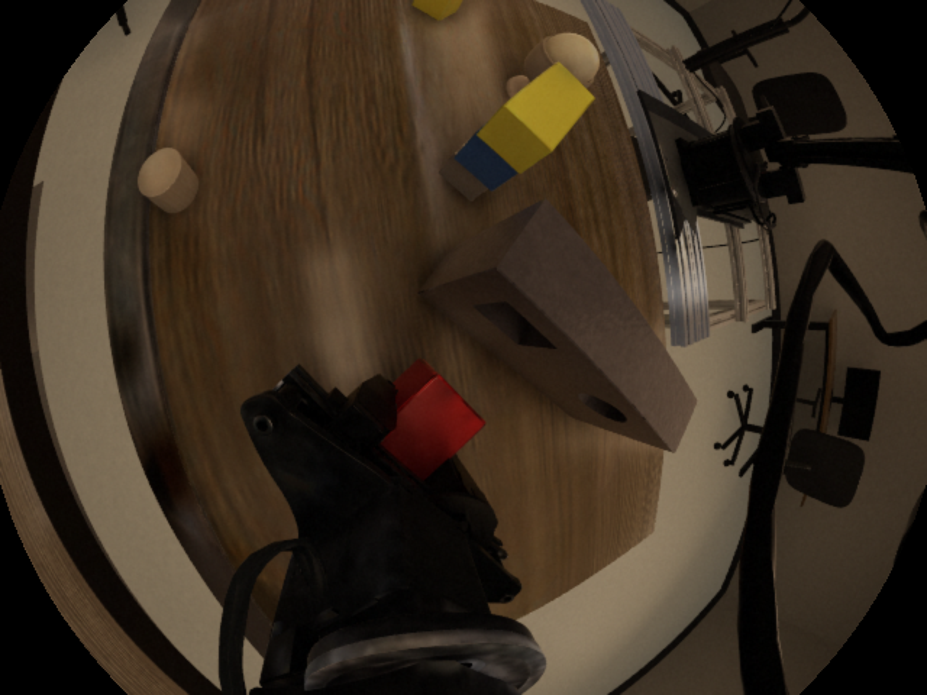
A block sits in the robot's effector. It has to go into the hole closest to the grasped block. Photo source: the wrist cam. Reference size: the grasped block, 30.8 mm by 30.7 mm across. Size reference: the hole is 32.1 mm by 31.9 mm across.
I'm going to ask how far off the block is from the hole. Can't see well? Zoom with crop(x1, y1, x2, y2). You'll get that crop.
crop(330, 210, 670, 550)
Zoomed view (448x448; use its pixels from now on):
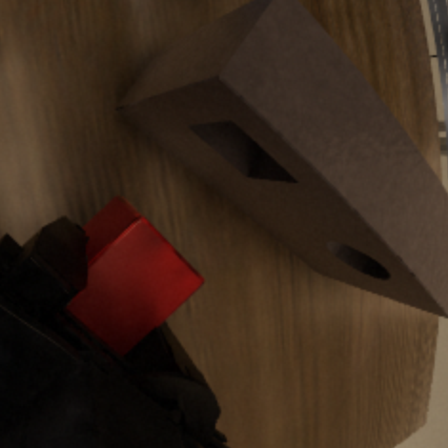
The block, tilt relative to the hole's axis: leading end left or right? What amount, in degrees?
right, 13°
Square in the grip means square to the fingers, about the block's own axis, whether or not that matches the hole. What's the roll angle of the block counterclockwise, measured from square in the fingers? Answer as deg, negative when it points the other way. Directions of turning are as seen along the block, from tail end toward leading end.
-5
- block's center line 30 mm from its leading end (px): (93, 298)
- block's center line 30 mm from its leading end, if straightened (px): (108, 312)
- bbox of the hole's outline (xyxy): [185, 120, 299, 183]
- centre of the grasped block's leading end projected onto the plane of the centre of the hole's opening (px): (223, 141)
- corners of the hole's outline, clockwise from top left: (185, 125), (231, 120), (299, 183), (246, 177)
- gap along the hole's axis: 3.7 cm
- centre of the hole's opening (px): (240, 152)
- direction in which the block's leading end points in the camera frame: [0.72, -0.68, 0.13]
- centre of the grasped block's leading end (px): (160, 234)
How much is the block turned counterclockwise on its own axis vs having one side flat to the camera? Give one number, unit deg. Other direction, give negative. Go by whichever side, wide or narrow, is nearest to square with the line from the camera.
-24
